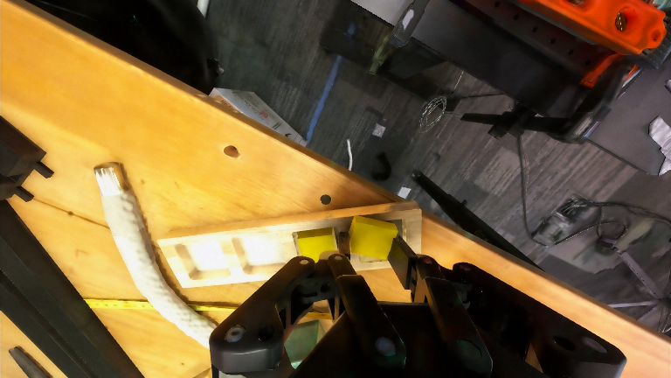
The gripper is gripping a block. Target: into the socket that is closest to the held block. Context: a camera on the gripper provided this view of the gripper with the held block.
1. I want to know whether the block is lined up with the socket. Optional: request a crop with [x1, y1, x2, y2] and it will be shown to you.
[290, 160, 430, 300]
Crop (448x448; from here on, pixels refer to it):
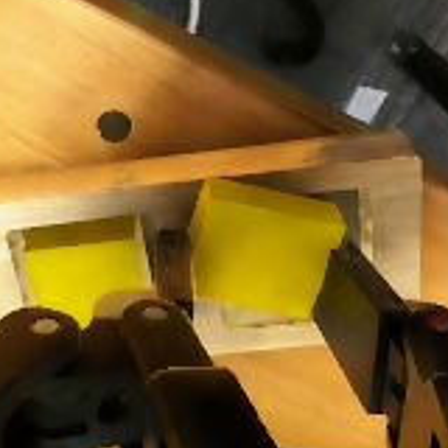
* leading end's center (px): [254, 235]
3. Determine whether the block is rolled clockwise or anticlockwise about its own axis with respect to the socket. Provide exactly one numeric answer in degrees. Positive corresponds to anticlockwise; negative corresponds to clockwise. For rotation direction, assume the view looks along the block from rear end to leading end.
-22
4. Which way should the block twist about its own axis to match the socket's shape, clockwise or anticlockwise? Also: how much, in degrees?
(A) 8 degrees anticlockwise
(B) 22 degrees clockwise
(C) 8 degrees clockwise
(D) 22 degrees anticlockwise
D
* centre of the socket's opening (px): [293, 261]
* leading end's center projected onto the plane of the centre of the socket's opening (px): [252, 227]
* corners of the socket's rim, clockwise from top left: [206, 204], [371, 185], [374, 315], [222, 330]
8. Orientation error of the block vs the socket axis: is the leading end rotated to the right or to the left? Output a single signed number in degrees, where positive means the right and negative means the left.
-2
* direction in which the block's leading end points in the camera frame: [0.00, -0.34, 0.94]
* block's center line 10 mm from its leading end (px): [260, 259]
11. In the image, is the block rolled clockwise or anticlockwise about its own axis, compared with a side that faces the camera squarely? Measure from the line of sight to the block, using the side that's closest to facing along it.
clockwise
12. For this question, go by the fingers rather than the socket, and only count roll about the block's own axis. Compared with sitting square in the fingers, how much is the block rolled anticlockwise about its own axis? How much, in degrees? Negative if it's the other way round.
-11
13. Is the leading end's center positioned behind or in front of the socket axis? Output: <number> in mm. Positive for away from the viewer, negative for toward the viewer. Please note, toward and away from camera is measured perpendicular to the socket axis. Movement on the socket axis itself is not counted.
-12
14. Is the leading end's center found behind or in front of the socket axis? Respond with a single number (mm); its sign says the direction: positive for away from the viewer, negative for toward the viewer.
-12
